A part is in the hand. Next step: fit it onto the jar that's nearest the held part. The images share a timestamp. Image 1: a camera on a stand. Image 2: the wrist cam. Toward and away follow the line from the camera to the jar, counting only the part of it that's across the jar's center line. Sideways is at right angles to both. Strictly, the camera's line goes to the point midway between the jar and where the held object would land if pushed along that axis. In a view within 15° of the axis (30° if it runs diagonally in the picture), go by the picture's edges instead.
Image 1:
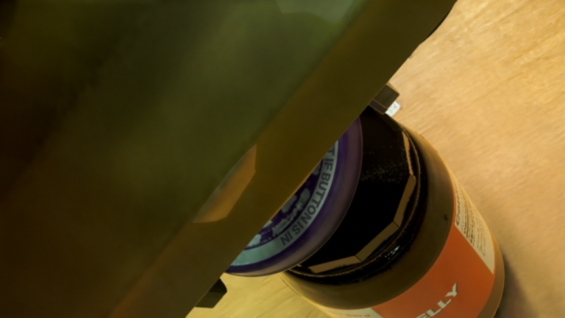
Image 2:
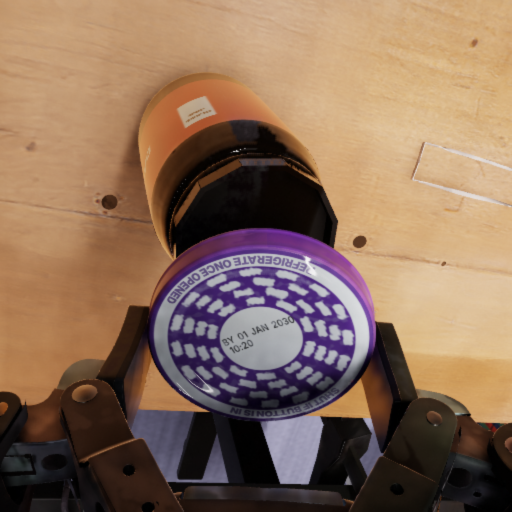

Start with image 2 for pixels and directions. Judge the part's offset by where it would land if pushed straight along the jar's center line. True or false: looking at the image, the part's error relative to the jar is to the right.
False

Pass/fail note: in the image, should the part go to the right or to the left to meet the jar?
To the right

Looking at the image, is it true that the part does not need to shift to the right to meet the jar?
No

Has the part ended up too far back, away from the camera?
Yes

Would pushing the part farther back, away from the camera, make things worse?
Yes

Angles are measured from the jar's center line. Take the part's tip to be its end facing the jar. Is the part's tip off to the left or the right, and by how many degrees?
The right, 14°
